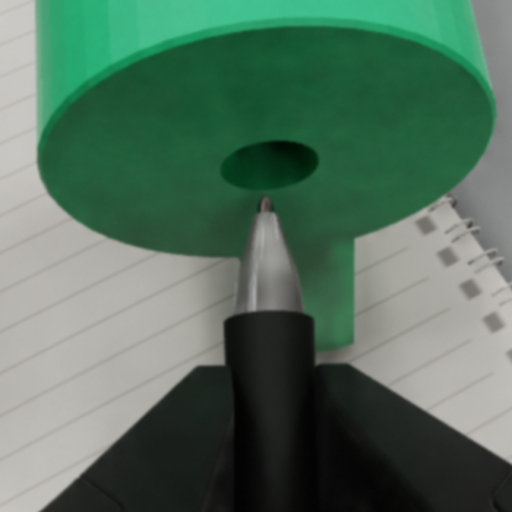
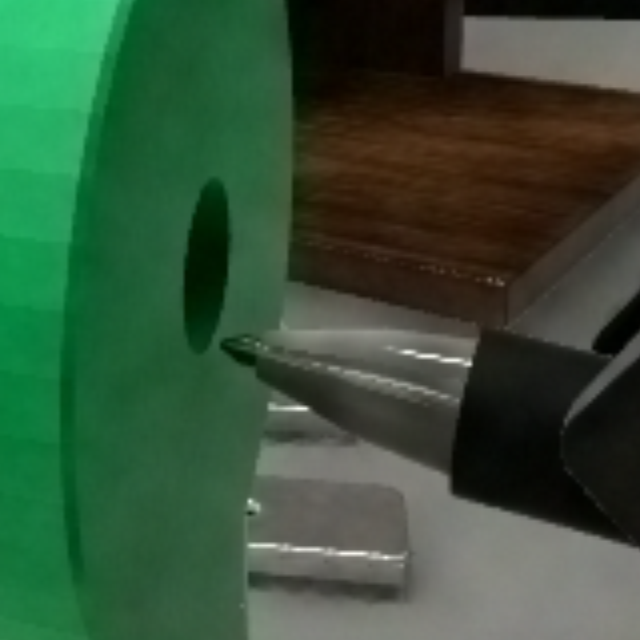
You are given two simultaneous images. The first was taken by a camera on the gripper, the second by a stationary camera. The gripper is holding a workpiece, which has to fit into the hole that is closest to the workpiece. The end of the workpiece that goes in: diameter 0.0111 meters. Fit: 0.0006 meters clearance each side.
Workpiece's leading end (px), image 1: [265, 195]
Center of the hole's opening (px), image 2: [207, 265]
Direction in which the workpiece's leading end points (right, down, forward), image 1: [-0.03, -0.95, 0.31]
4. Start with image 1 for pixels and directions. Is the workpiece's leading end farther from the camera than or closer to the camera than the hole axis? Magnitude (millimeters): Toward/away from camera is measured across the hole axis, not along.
Farther, 5 mm
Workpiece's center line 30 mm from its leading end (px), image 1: [272, 430]
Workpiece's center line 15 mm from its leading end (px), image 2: [442, 402]
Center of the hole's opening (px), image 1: [269, 166]
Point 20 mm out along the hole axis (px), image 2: [514, 303]
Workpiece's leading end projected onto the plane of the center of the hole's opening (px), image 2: [206, 341]
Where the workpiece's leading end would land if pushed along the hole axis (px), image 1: [264, 187]
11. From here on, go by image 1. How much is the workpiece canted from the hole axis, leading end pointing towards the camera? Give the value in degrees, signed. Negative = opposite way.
5
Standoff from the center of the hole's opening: 1 mm
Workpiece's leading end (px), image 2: [221, 343]
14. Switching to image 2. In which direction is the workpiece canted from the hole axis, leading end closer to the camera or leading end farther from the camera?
Farther
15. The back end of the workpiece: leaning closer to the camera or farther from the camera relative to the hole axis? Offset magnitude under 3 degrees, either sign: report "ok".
ok
